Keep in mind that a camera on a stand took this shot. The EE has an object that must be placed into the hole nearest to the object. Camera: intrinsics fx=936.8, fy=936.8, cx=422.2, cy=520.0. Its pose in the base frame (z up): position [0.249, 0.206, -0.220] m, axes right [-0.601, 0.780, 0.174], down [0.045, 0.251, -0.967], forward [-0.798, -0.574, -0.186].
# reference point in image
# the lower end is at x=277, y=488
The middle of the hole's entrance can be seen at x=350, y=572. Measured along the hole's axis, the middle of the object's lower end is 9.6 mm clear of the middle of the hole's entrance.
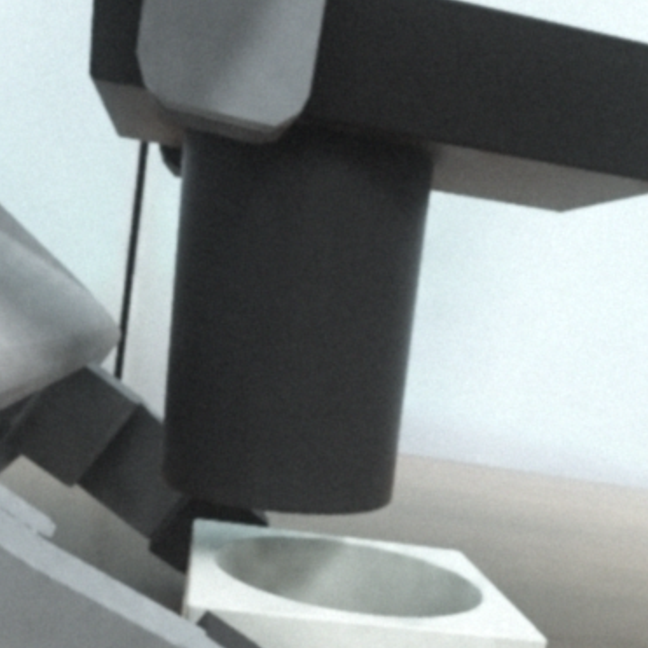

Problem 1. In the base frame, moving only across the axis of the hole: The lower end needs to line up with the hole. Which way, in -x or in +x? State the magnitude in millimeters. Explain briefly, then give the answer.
Move right ≈ 13.1 mm, along [-0.67, 0.74, 0.00]
Move away from the camera ≈ -7.7 mm, along [-0.74, -0.67, 0.00]
x: 13.1 × -0.67 + -7.7 × -0.74 = -3.1 mm
Answer: 3.1 mm -x
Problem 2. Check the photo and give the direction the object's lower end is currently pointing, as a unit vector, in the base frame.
[-0.04, 0.02, -1.00]
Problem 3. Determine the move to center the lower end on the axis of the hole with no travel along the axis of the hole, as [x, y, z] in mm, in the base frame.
[-3.1, 14.9, 0.0]
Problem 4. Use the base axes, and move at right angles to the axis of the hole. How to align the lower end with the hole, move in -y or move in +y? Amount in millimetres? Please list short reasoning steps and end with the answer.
Move right ≈ 13.1 mm, along [-0.67, 0.74, 0.00]
Move away from the camera ≈ -7.7 mm, along [-0.74, -0.67, 0.00]
y: 13.1 × 0.74 + -7.7 × -0.67 = 14.9 mm
Answer: 14.9 mm +y
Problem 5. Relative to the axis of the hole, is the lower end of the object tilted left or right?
right
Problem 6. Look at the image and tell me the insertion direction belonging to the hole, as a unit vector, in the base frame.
[0.00, 0.00, -1.00]
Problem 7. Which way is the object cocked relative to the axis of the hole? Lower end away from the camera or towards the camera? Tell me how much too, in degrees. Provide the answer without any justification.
1° away
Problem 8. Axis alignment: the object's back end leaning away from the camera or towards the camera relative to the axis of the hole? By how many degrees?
1° towards
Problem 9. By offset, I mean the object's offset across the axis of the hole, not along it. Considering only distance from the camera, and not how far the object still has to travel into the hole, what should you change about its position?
Move it closer to the camera
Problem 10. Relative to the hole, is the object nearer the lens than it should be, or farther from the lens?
Farther
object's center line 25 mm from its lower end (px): x=293, y=327
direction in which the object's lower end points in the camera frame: [-0.13, 0.97, 0.20]
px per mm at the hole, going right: 6.6
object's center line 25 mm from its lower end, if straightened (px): x=301, y=328
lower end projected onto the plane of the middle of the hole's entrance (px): x=268, y=547
